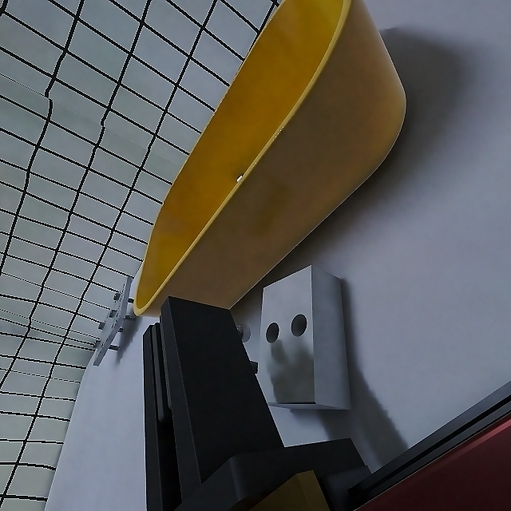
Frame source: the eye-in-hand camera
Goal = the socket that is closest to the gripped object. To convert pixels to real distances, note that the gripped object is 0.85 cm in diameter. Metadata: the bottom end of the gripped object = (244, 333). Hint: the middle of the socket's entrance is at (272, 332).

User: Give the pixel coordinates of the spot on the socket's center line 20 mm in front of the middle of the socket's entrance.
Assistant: (239, 322)
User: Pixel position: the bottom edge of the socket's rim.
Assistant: (269, 343)
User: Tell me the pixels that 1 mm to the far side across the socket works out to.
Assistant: 1.2
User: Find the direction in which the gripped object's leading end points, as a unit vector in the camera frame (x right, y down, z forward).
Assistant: [0.67, 0.17, 0.72]
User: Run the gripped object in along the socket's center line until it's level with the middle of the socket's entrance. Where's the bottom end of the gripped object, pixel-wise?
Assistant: (269, 340)
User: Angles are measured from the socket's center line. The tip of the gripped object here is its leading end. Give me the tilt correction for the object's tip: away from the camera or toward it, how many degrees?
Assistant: Toward the camera, 15°
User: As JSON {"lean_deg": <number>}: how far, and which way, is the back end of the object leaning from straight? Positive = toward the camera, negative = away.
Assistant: {"lean_deg": 15}
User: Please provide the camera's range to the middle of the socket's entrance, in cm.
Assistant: 14.6 cm
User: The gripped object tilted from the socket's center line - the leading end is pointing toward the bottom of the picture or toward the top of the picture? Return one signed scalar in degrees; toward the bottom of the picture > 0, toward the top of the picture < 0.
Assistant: -12
